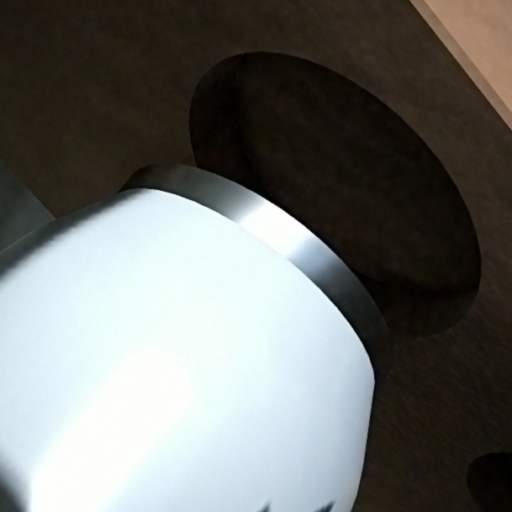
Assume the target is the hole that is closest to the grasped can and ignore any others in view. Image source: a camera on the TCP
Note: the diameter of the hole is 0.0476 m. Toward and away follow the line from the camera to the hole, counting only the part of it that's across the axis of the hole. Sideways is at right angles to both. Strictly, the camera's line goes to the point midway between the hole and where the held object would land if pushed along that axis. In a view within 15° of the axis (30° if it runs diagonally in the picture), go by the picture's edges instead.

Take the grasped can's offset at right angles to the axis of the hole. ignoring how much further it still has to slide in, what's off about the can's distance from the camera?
it's too far
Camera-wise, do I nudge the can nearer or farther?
nearer
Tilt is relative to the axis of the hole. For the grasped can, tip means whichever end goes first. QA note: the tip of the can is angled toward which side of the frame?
Left
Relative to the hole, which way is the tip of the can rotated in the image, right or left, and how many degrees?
Left, 6 degrees
